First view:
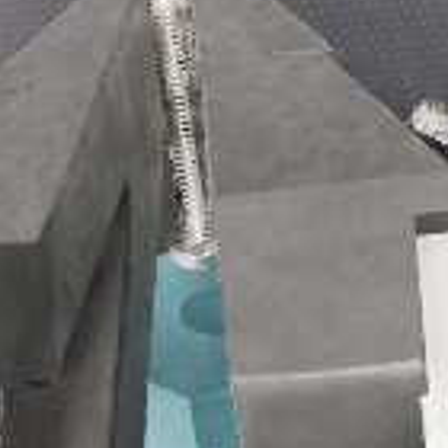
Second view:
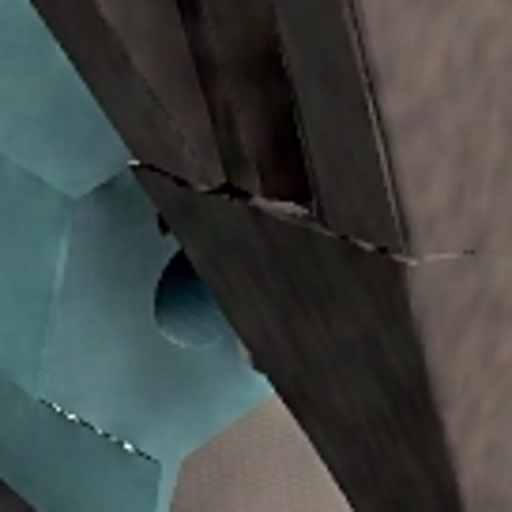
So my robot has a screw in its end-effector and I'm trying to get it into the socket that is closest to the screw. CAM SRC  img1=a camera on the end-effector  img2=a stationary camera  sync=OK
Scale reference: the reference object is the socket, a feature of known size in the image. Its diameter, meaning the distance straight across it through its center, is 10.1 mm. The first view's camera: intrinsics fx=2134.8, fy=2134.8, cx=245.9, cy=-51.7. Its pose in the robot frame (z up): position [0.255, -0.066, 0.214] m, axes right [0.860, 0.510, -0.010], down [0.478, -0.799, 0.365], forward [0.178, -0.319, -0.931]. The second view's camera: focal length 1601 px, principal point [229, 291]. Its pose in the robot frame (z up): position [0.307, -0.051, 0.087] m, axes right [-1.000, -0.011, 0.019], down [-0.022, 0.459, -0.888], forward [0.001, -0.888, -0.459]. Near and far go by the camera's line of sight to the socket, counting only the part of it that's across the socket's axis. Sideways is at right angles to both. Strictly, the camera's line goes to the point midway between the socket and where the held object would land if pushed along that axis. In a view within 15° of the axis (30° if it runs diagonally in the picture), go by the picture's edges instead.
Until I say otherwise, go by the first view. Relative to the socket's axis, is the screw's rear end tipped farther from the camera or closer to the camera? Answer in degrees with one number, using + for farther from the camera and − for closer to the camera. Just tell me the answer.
-3
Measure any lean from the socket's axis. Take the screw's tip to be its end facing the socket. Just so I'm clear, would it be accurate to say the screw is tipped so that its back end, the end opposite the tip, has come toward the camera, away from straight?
Yes
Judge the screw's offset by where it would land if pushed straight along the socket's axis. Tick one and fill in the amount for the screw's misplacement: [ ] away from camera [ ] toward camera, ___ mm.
Away from camera, 1.5 mm
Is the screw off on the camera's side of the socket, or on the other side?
the other side
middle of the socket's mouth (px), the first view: [228, 307]
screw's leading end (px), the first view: [206, 259]
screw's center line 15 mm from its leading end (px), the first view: [186, 128]
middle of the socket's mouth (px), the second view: [206, 289]
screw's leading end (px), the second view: [262, 322]
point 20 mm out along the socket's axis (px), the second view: [376, 394]
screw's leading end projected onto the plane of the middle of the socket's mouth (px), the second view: [222, 298]
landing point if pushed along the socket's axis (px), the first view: [212, 302]
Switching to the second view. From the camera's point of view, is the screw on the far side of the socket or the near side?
The far side
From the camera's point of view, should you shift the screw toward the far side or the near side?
The near side
